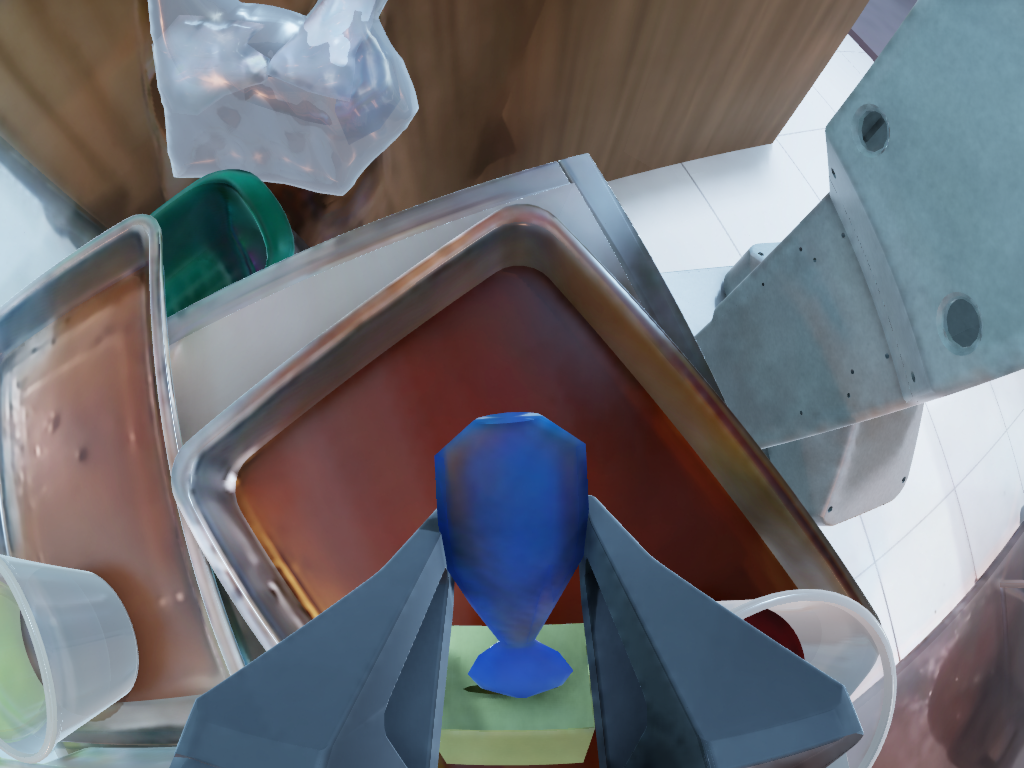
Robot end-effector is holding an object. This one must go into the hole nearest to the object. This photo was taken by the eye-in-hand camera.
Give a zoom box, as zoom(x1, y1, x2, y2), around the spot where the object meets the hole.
zoom(360, 450, 660, 750)
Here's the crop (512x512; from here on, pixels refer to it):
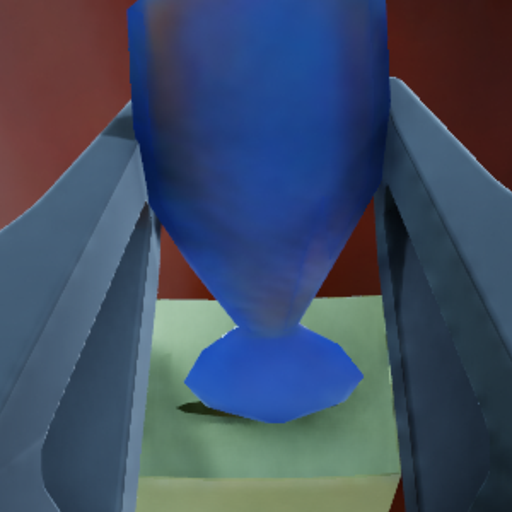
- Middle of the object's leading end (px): [276, 416]
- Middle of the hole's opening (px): [260, 406]
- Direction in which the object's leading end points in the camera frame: [0.03, 0.84, 0.54]
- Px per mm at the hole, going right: 4.8
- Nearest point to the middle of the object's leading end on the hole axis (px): [260, 404]
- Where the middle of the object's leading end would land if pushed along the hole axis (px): [276, 418]
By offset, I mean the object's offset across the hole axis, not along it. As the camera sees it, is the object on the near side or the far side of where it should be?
the near side
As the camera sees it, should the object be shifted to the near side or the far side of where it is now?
the far side
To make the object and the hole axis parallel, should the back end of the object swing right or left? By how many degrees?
Left, 0.4°
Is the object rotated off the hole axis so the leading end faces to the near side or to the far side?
Far side
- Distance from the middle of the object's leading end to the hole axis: 4.4 mm
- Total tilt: 1.7°
